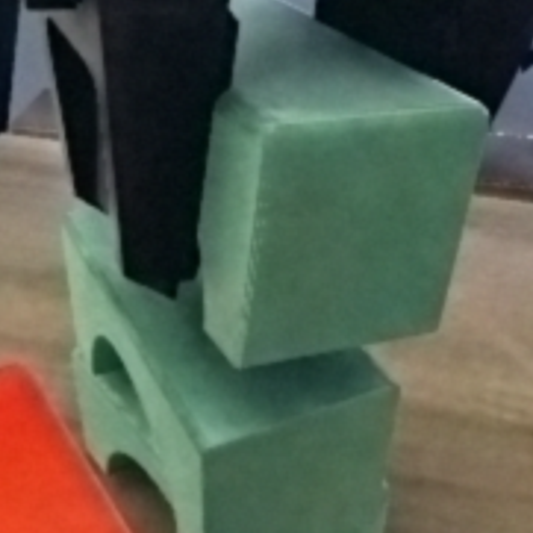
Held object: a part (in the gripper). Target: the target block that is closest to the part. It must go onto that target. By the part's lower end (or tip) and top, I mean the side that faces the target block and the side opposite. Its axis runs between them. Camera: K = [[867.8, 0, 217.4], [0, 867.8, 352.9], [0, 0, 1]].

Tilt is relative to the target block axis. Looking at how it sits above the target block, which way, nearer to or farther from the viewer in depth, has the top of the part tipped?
Away from the viewer
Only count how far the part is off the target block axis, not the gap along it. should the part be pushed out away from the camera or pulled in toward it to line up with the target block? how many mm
pulled in toward the camera, 1.7 mm
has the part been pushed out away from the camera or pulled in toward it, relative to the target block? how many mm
pushed out away from the camera, 1.7 mm
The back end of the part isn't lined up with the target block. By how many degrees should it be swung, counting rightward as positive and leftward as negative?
-4°
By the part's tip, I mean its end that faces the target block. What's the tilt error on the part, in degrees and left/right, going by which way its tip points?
4° left
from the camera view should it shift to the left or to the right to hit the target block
to the left
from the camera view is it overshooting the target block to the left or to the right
to the right
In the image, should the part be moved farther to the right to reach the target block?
No
